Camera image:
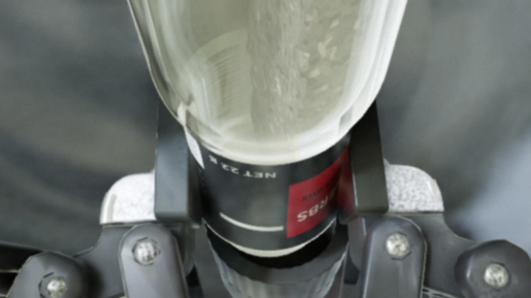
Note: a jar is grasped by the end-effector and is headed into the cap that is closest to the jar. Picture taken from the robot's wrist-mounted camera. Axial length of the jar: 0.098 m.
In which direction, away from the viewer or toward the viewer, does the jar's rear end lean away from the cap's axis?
toward
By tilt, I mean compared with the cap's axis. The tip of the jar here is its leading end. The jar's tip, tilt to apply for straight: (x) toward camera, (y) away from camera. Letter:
x
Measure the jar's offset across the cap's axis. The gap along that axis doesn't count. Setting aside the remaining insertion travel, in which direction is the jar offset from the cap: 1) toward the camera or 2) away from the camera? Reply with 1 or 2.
2
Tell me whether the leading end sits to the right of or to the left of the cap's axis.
left
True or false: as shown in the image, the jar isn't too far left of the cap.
False
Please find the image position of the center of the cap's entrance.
(278, 213)
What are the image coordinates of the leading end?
(268, 204)
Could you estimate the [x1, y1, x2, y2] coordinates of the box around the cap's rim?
[214, 161, 343, 273]
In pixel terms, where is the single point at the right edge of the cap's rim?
(344, 215)
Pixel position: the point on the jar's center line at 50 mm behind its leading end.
(268, 91)
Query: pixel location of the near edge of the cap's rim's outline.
(277, 275)
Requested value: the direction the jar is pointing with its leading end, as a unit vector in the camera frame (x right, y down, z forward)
[0.03, 0.54, 0.84]
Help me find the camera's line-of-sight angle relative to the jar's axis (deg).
28°
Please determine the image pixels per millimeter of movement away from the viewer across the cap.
2.9
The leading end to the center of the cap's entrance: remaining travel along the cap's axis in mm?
1.4 mm
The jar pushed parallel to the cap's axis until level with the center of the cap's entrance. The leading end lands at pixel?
(268, 206)
